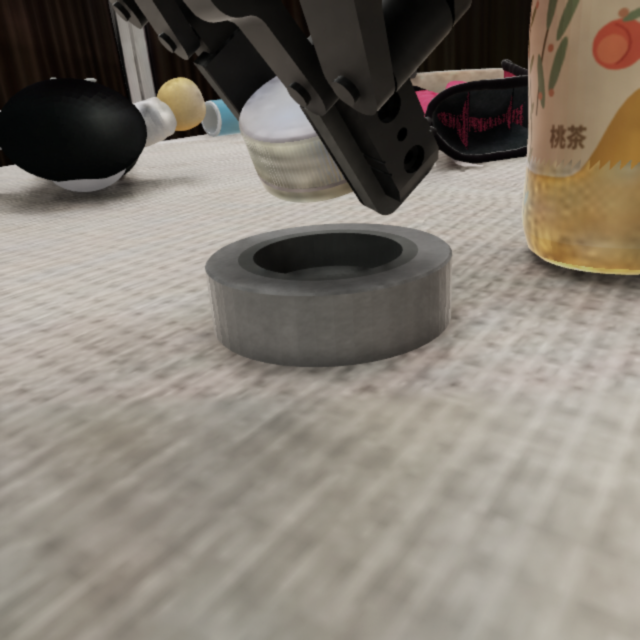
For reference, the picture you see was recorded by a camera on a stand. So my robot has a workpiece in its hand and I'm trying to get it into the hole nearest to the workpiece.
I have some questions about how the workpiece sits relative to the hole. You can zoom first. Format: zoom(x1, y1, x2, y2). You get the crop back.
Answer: zoom(140, 60, 420, 340)
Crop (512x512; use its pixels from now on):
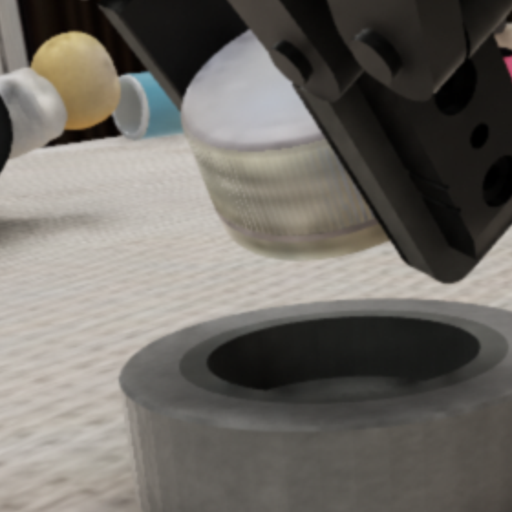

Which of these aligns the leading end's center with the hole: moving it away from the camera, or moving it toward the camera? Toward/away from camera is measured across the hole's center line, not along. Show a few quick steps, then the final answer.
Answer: Leading end at [347, 173], hole at [343, 350]
Gap along the axis ≈ 26.0 mm
Pushed straight in, it lands at [356, 343]
Its miss has a component of 6.2 px away from the camera
Scale that way ≈ 1.75 px/mm
Offset = 6.2 / 1.75 = 3.5 mm
=> toward

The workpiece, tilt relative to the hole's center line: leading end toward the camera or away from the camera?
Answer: away

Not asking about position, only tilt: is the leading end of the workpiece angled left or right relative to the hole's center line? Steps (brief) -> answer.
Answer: Leading end at [347, 173]
10 mm back along its center line: [327, 114]
If it were straight, that would be at [343, 102]
The difference has a component of 16.1 px left
At about 7.0 px/mm, that's 16.1 / 7.0 = 2.3 mm
Its back end leans asin(2.3 / 10) = 13° that way, so its leading end points right
=> right

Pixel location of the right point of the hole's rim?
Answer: [479, 342]

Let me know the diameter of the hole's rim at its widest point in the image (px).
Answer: 274 px

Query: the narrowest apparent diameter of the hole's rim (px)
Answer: 76 px

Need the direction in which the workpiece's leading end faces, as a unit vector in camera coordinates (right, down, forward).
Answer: [0.29, 0.64, 0.71]

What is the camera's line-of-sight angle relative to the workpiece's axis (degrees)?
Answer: 58 deg

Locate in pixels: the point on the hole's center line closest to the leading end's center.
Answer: [332, 177]
